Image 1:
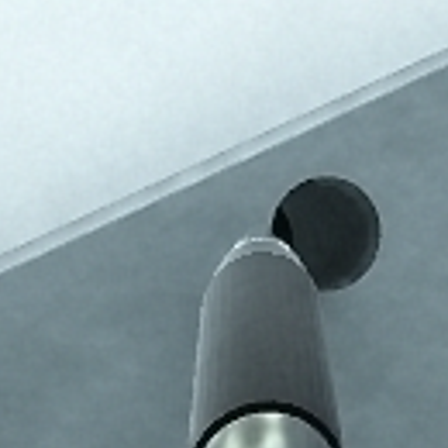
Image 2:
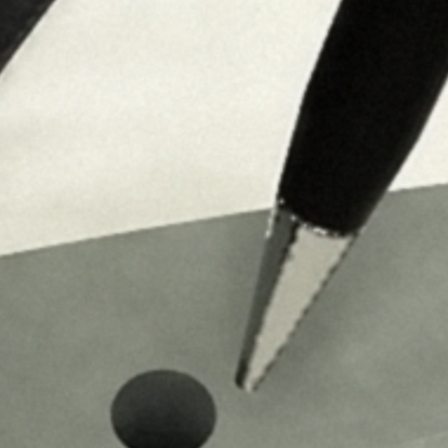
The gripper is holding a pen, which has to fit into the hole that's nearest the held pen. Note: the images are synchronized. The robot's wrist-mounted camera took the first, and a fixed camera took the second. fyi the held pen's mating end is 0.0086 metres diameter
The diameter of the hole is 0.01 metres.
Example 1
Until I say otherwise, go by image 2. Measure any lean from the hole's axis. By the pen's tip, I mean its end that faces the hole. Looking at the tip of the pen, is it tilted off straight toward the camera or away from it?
Toward
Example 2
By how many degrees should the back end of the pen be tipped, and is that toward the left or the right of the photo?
11.0°, toward the left.
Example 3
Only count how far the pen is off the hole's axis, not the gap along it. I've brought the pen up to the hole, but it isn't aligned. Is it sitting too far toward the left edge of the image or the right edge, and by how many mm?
The right edge, 7.3 mm
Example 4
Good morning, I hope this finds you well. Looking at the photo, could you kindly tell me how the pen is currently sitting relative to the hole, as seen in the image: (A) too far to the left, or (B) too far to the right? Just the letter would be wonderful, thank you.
B
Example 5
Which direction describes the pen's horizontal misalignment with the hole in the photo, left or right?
Right
